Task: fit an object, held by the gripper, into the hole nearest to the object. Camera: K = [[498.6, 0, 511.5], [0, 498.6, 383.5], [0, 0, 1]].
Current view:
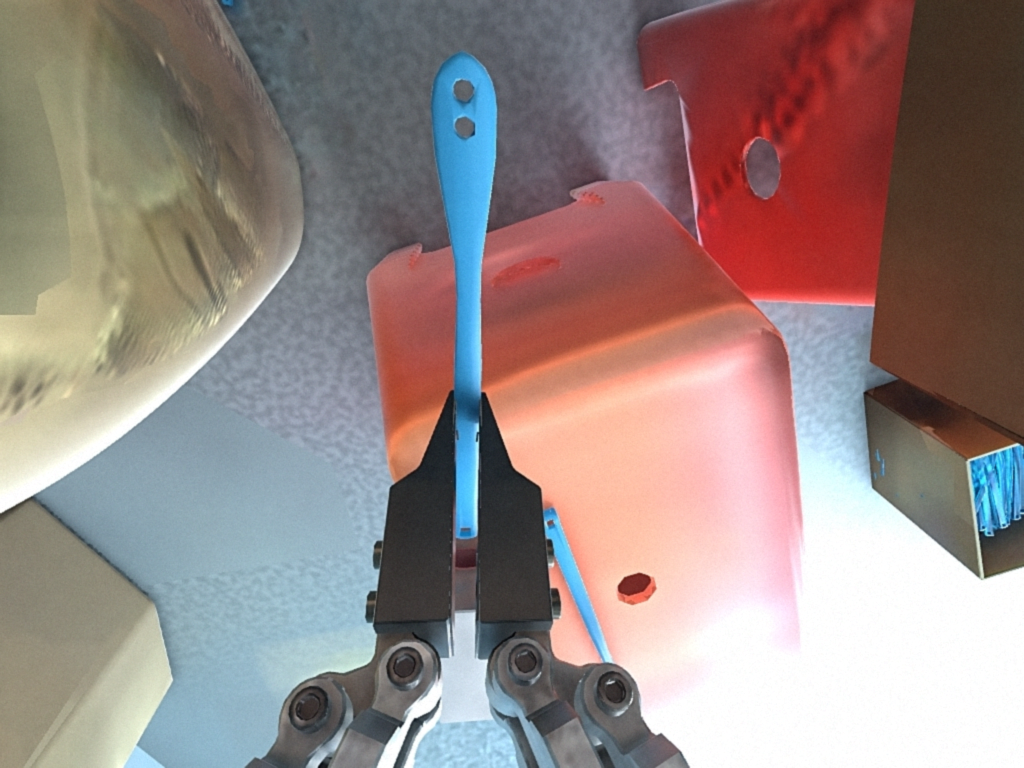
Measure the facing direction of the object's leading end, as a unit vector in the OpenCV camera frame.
[-0.07, 0.74, 0.67]
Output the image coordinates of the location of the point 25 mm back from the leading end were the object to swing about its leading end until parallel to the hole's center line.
(465, 471)
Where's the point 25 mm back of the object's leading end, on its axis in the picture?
(465, 489)
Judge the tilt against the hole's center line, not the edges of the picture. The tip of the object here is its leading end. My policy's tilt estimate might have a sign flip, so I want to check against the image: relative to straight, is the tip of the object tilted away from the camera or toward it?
The tip is tilted away from the camera.
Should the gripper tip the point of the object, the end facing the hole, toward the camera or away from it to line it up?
Toward the camera
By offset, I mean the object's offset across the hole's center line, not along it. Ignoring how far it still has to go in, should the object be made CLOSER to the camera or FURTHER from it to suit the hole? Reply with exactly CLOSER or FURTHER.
CLOSER
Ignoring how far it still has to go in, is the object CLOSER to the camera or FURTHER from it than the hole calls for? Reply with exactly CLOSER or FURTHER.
FURTHER
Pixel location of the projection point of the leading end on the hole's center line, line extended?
(465, 536)
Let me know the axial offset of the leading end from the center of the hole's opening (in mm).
9.8
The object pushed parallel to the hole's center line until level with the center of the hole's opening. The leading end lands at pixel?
(465, 554)
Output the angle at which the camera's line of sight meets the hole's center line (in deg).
48
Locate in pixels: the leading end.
(465, 532)
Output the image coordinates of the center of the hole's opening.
(465, 558)
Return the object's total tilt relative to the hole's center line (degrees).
20
